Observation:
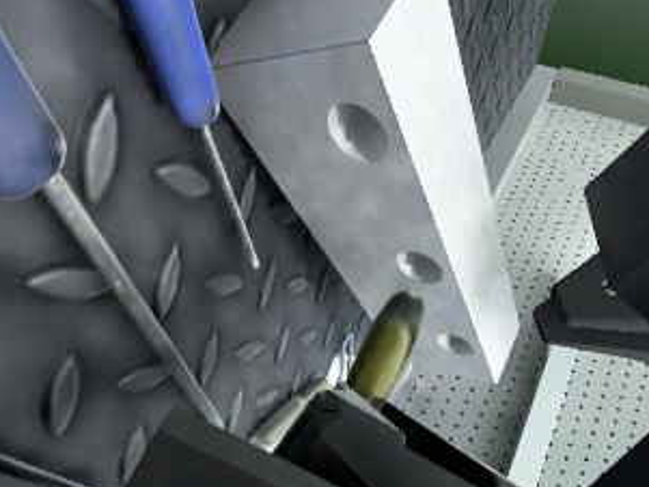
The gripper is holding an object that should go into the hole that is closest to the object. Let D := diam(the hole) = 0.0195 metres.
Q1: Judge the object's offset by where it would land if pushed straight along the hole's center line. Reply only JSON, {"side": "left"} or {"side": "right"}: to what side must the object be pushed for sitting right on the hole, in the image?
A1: {"side": "left"}

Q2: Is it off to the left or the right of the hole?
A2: right

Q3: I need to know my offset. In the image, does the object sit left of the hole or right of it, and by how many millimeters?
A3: Right of it, 2.0 mm

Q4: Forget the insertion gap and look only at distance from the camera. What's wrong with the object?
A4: Too far from the camera.
